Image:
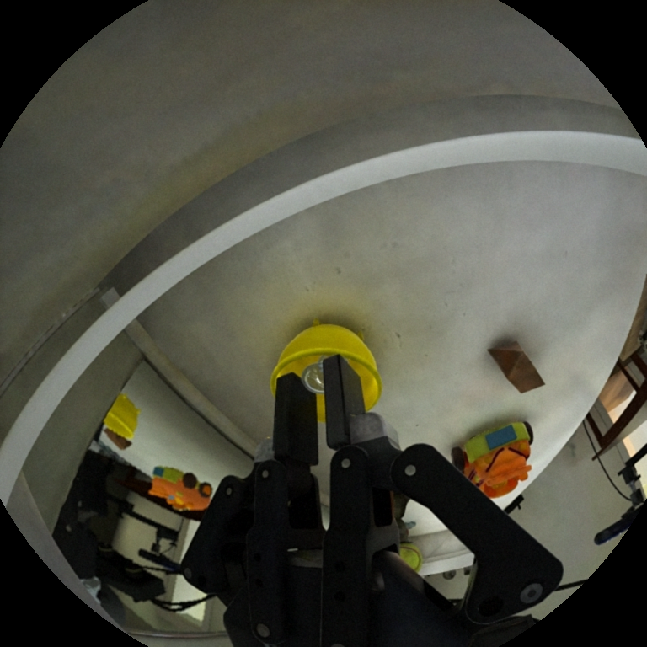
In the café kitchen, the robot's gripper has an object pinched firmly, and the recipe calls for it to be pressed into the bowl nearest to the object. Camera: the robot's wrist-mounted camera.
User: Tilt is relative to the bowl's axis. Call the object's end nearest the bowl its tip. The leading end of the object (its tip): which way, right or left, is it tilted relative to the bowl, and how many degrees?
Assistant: Left, 4°

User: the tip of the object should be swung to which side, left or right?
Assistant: right

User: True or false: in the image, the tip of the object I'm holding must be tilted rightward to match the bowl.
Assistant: True

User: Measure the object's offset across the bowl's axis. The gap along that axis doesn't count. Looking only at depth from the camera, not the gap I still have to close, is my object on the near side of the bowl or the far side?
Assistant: It's on the near side.

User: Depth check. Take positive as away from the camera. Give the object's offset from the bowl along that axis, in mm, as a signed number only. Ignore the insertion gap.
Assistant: -19.7

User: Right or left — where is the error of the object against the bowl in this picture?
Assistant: Left

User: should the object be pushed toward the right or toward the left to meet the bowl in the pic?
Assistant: toward the right

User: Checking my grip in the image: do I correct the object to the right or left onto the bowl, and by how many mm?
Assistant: Right, 1.9 mm

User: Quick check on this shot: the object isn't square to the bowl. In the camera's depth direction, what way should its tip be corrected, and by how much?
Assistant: Away from the camera, 7°
